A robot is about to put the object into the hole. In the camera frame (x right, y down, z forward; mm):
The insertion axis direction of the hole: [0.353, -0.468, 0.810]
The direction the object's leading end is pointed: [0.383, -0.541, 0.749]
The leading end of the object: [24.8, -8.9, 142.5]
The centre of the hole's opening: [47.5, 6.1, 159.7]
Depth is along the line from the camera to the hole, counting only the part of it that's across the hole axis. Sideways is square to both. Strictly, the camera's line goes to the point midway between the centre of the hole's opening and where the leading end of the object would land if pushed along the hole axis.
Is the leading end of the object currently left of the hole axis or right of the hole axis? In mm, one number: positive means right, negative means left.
-22
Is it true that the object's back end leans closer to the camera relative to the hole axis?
no
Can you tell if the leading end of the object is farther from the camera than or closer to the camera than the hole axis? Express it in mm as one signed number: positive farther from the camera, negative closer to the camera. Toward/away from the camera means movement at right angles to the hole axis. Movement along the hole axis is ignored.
-18
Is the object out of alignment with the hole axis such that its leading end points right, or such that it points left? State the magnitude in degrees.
1 deg right
